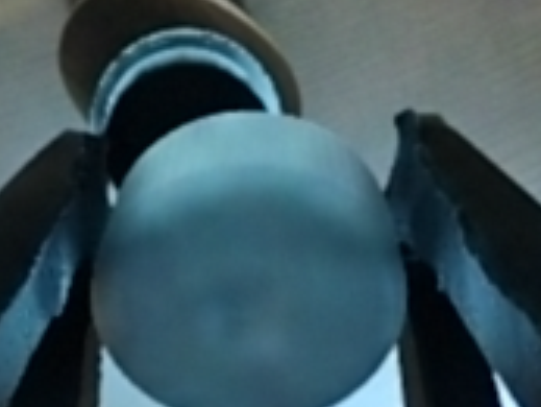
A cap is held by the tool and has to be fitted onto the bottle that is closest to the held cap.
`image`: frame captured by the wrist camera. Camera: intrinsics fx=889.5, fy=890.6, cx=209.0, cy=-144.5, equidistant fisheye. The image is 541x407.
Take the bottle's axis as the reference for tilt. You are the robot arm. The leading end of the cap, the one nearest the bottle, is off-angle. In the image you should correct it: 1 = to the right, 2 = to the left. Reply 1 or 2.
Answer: 2
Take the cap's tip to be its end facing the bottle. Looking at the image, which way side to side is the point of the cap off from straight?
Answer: Right
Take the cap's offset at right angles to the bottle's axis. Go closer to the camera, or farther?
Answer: Closer.
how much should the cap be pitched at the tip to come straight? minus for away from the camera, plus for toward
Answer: -4.6°
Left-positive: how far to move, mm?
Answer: 5 mm
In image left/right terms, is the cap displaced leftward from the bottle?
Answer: No
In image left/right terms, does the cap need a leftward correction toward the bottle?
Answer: Yes
